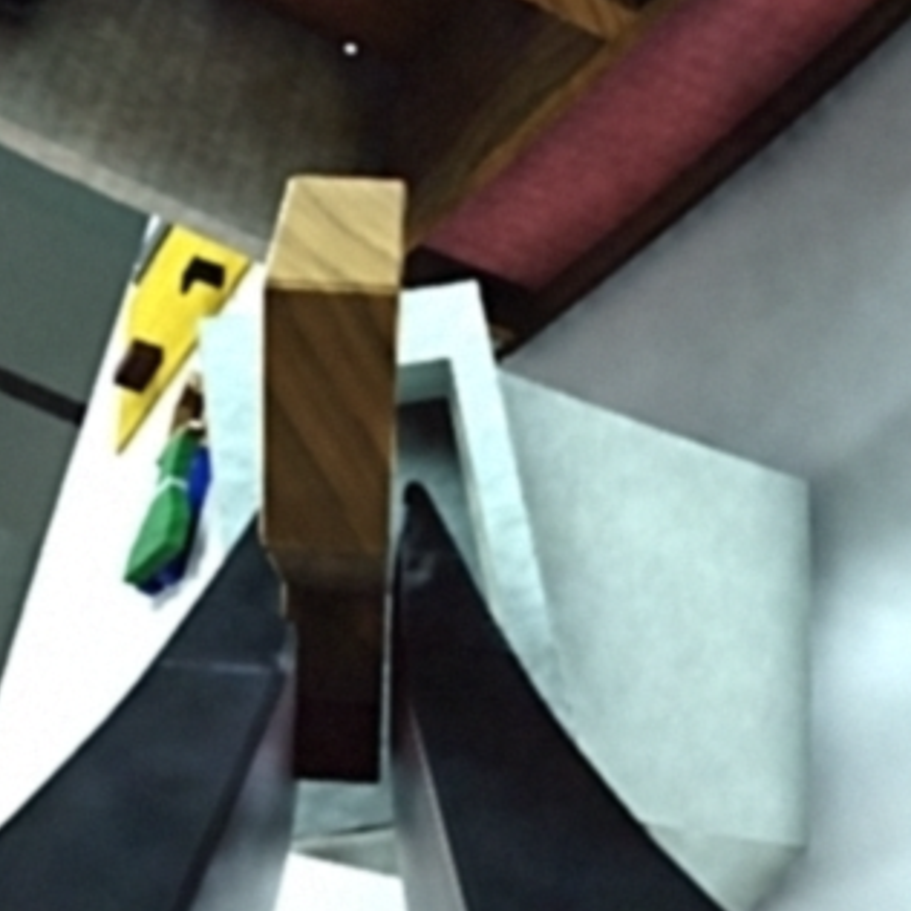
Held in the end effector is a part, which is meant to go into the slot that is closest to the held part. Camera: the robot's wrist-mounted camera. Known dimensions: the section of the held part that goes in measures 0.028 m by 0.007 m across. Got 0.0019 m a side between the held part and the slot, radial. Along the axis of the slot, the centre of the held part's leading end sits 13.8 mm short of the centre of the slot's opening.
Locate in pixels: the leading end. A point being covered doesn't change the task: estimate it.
x=352, y=516
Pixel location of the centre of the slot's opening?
x=426, y=500
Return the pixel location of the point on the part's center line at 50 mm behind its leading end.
x=337, y=359
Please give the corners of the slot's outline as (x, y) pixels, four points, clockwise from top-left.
x=352, y=370, x=451, y=355, x=508, y=636, x=400, y=655
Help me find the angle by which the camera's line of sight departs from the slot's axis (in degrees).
16°
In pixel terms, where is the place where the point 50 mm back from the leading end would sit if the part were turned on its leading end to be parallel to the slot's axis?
x=322, y=291
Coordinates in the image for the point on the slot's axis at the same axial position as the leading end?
x=428, y=460
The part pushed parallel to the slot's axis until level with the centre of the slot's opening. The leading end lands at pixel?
x=358, y=551
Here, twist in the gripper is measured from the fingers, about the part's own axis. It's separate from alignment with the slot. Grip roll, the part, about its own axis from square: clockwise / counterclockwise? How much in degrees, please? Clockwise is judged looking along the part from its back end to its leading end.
Clockwise, 1°
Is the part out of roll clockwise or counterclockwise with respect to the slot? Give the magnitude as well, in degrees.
Clockwise, 12°
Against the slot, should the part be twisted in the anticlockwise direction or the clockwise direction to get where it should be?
anticlockwise
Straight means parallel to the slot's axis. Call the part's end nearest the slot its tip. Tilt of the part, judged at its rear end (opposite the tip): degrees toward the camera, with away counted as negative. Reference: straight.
5°
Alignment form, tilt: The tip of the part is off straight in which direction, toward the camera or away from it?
The tip is off straight by 5° away from the camera.
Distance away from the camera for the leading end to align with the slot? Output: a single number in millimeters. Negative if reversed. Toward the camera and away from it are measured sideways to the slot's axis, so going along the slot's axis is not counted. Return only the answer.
5.3
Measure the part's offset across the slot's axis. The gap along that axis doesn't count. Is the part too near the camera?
Yes
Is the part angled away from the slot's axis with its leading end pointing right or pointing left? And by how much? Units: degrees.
Left, 1°
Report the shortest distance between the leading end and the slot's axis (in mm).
8.9 mm
